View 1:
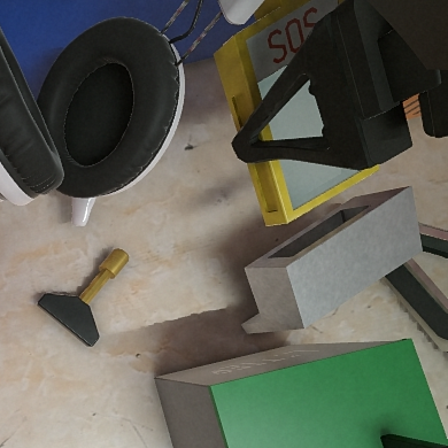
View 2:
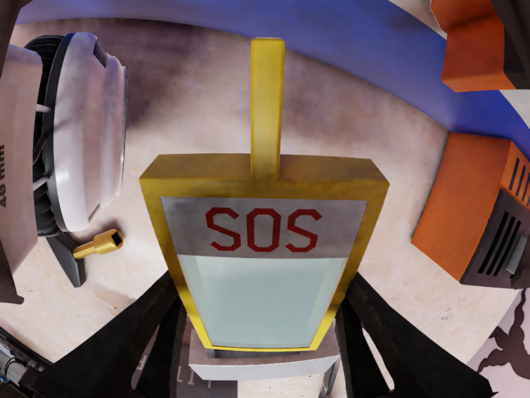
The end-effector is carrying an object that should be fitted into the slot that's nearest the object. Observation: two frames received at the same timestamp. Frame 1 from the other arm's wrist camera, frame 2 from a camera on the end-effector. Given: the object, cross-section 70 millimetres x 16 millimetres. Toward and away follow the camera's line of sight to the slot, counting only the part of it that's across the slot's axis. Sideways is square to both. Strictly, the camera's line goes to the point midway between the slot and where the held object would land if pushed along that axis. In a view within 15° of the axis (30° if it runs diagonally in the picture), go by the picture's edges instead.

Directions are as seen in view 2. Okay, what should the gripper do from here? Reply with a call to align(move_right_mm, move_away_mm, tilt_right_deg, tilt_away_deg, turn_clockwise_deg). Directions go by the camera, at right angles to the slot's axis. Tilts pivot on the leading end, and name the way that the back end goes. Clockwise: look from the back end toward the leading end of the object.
align(-2.7, 4.2, -1, -1, -4)
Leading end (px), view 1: (320, 199)
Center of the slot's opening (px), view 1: (317, 232)
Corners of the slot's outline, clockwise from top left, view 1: (266, 258), (341, 209), (373, 204), (292, 257)
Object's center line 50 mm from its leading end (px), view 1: (302, 128)
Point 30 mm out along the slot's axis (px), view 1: (307, 194)
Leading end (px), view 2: (260, 340)
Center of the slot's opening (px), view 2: (256, 346)
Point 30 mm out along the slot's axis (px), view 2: (256, 330)
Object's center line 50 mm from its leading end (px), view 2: (261, 301)
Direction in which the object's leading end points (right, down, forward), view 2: [-0.02, 0.82, 0.57]
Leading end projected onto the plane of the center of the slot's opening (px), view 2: (260, 351)
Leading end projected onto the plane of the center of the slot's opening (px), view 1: (327, 229)
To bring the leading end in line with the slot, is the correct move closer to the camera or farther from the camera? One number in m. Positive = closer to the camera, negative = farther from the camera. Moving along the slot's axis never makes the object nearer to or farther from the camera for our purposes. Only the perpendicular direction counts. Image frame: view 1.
-0.0005
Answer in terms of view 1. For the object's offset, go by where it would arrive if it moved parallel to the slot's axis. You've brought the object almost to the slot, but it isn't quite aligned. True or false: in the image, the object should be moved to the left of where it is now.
True
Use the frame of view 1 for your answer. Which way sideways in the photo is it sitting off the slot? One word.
right
